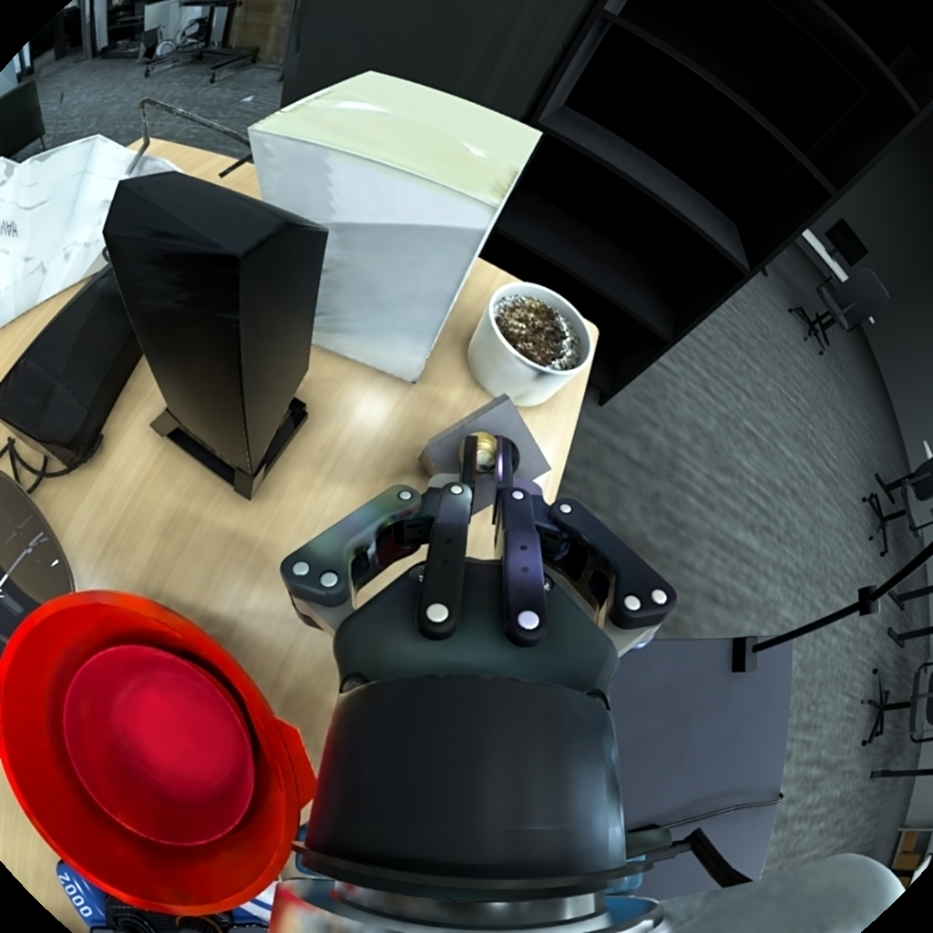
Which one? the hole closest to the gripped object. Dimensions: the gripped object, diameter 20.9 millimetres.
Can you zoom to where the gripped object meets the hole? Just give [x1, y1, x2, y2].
[390, 380, 530, 520]
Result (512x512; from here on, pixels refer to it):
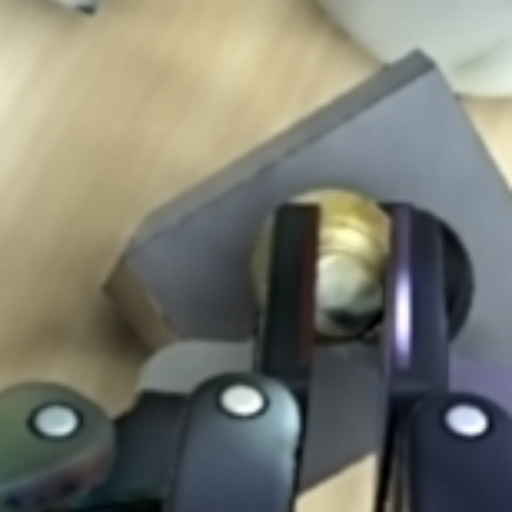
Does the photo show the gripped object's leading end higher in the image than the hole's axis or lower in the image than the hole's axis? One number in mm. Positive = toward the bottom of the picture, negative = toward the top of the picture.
-3.2
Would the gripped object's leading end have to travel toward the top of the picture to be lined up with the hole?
no
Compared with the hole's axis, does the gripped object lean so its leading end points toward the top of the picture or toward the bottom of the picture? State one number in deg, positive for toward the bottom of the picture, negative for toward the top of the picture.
5
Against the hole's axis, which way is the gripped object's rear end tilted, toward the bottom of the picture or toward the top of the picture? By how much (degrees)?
5 deg up
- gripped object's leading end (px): (328, 267)
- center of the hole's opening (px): (389, 286)
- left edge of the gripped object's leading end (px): (250, 267)
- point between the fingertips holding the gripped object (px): (348, 272)
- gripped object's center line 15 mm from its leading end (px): (334, 280)
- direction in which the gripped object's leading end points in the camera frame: [-0.01, -0.14, 0.99]
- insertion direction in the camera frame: [0.01, -0.24, 0.97]
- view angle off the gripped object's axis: 7 deg
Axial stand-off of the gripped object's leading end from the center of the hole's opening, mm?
Unclear when looking along the axis: roughly 0 to 12 mm. A side view would settle it.
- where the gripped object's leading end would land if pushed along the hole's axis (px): (328, 263)
